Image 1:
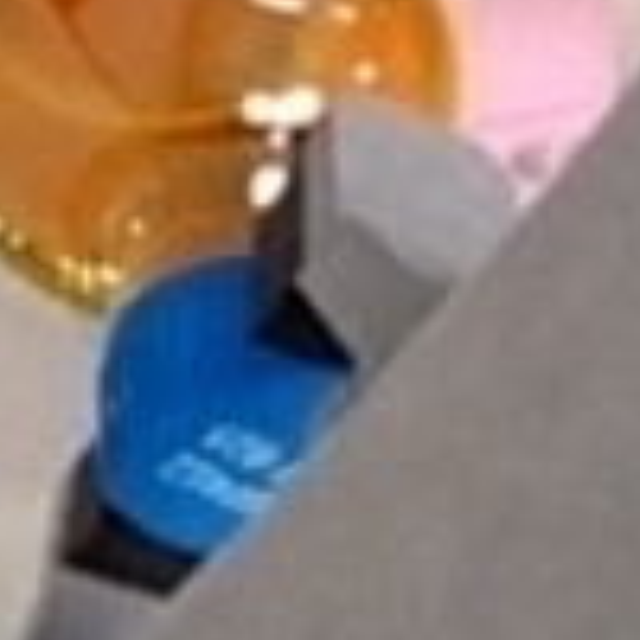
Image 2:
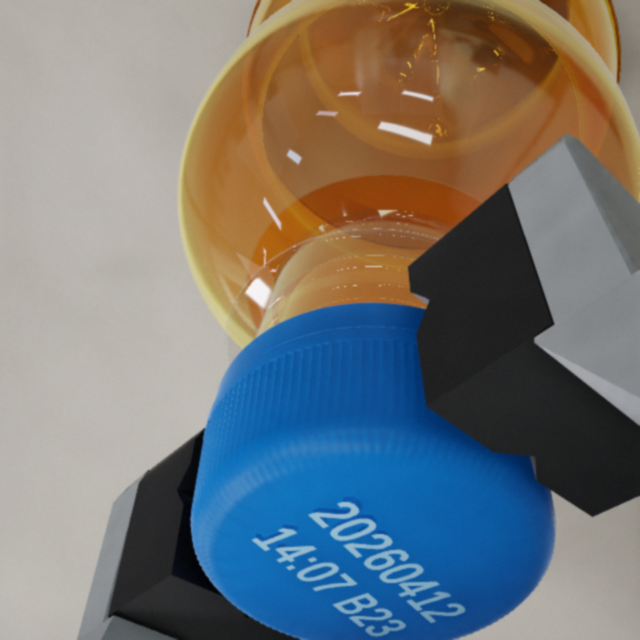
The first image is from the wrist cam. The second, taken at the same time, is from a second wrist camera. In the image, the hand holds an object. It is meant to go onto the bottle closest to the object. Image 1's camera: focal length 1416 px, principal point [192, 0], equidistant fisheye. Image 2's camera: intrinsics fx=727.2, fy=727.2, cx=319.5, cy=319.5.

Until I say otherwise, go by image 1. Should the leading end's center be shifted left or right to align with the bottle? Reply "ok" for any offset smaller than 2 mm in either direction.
ok
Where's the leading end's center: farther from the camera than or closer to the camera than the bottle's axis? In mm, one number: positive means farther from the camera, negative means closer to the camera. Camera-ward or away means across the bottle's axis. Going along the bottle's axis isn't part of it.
0.2
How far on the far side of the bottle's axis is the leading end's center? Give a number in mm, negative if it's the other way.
0.2
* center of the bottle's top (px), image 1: [243, 319]
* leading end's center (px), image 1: [253, 354]
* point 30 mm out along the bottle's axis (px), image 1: [299, 589]
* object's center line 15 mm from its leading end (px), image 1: [261, 487]
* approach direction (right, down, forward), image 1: [-0.12, -0.56, 0.82]
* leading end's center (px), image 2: [370, 423]
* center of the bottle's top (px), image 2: [378, 393]
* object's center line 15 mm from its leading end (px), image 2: [370, 572]
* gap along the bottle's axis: 4.4 mm
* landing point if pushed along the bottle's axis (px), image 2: [375, 391]
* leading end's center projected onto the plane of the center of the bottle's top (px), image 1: [246, 320]
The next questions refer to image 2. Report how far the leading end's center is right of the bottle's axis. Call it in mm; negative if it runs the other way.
-0.3
